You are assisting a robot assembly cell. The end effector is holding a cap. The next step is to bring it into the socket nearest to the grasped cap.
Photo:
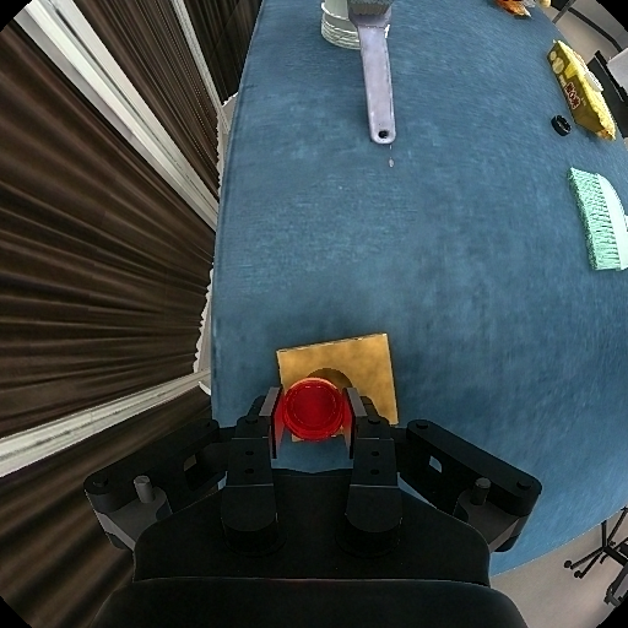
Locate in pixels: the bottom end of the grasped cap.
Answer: (313, 405)

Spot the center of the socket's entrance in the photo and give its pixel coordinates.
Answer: (326, 395)

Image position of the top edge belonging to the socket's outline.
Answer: (326, 368)

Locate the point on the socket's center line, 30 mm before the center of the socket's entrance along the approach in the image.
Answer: (329, 408)

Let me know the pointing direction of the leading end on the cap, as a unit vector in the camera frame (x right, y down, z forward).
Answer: [-0.01, 0.04, 1.00]

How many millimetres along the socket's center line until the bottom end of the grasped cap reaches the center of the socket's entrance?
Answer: Unclear when looking along the axis: roughly 22 to 42 mm. A look from the side would help.

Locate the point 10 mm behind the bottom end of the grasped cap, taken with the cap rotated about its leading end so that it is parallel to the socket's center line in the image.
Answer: (313, 410)

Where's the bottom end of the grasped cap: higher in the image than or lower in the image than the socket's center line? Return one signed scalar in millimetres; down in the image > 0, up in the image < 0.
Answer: -2

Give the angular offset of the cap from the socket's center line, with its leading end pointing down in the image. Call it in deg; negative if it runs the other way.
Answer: -0.2
